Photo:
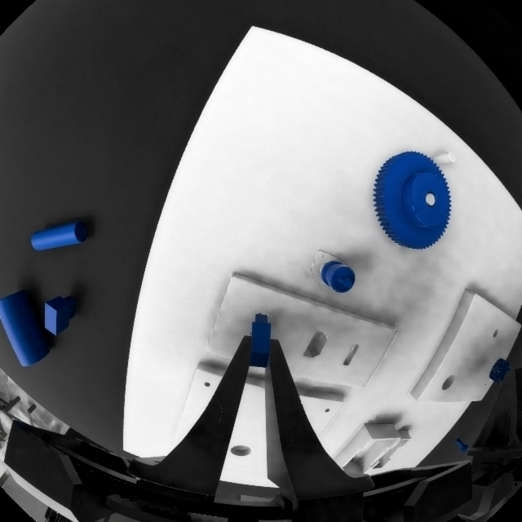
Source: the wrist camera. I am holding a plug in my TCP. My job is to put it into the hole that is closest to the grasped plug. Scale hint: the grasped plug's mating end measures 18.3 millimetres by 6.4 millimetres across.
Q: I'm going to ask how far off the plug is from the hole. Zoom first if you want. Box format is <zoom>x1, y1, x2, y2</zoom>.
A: <zoom>210, 280, 310, 380</zoom>
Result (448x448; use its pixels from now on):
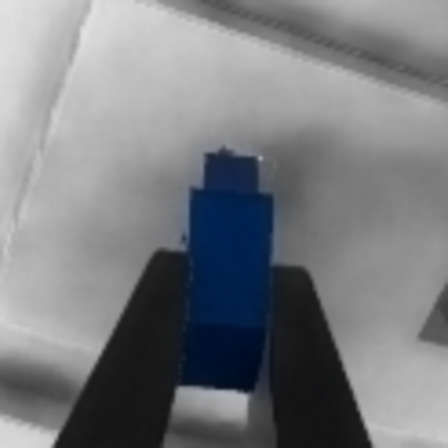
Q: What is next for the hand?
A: Tilt the plug's back end 4 degrees right and 9 degrees to the near side, pivoting on its leading end. Twist it 15 degrees clockwise, as seen from its back end. Shift the plug 2.0 mm to the far side. Then guide it straight in.
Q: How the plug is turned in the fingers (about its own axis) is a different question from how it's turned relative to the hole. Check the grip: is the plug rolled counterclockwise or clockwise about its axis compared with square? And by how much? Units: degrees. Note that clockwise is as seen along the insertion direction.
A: Counterclockwise, 2 degrees
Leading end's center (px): (223, 215)
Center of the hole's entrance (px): (221, 220)
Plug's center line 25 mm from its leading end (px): (220, 351)
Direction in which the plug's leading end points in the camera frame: [0.01, -0.34, 0.94]
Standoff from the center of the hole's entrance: 2.5 mm
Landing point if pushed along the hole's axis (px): (222, 206)
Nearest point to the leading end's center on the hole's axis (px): (222, 229)
